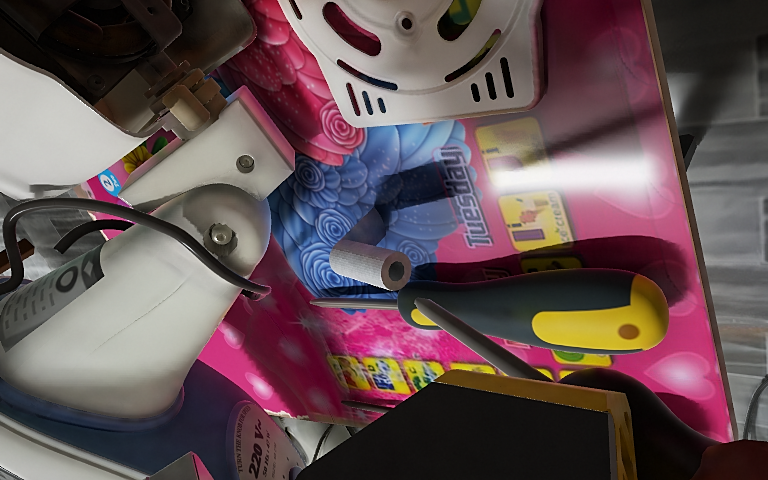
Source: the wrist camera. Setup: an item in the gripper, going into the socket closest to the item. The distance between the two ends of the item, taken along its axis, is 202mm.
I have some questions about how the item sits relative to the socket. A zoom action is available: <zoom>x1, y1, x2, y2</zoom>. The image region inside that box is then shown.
<zoom>350, 210, 490, 350</zoom>
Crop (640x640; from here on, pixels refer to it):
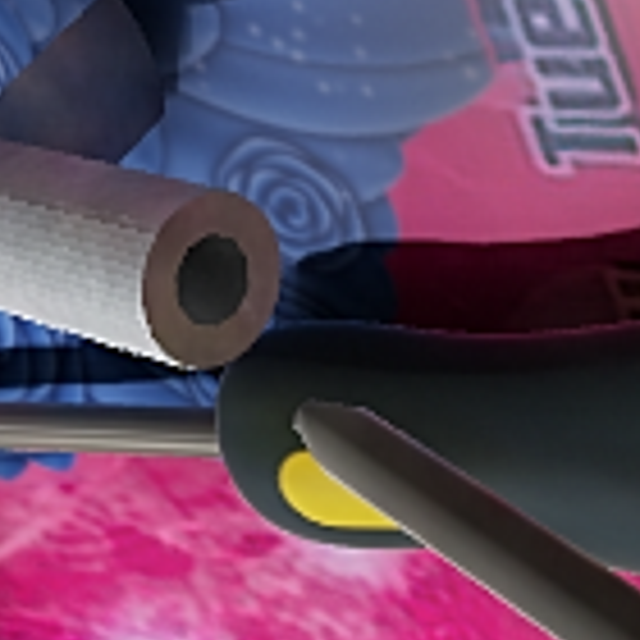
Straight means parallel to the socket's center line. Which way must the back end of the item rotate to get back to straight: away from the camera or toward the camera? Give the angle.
Away from the camera, 10°
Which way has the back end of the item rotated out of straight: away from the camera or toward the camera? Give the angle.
Toward the camera, 10°
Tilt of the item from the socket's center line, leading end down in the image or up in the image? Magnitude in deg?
Up, 9°
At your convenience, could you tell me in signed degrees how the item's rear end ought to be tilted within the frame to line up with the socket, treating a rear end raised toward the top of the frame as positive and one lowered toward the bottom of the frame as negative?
+9°
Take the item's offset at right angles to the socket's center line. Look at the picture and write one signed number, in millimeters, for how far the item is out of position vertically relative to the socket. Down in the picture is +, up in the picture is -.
+9.2 mm
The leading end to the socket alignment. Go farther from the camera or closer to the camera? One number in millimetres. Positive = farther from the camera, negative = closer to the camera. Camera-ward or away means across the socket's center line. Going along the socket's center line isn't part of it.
1.1
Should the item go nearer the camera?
No
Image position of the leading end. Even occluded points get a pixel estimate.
(310, 416)
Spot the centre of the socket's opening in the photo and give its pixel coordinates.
(212, 280)
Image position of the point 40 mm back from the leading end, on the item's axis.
(572, 597)
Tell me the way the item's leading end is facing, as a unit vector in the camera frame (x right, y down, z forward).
[-0.43, -0.24, 0.87]
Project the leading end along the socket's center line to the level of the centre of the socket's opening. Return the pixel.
(175, 374)
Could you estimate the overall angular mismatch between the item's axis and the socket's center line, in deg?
13°
